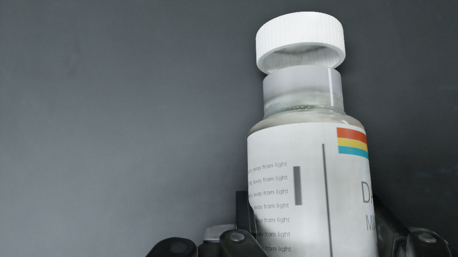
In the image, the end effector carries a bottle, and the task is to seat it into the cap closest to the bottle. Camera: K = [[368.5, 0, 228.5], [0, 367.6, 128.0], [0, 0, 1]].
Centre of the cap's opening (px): [300, 62]
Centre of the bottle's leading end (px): [301, 81]
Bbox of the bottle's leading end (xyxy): [263, 64, 340, 94]
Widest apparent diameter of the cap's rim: 78 px
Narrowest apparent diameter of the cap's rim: 31 px
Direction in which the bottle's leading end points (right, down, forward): [-0.01, -0.96, 0.26]
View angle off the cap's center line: 66 deg
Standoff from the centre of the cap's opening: 8.6 mm
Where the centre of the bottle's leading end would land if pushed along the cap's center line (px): [300, 63]
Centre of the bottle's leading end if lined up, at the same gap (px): [301, 79]
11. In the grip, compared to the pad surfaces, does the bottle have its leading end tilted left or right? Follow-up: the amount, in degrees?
Left, 1 deg
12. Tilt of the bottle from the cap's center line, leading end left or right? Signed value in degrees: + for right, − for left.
0
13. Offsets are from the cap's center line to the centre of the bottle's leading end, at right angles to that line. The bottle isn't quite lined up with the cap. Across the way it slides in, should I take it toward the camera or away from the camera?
toward
